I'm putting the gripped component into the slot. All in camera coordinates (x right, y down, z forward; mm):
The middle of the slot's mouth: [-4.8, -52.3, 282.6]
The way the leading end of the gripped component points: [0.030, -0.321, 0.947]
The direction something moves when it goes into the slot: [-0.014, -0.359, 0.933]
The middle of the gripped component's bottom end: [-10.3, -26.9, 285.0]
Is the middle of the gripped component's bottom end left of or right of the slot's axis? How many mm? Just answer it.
5.5 mm left
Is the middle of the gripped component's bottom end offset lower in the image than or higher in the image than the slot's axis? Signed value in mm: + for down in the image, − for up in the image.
+24.6
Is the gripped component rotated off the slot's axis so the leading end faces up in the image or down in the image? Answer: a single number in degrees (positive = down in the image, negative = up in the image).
+2
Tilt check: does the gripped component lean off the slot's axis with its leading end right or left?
Right
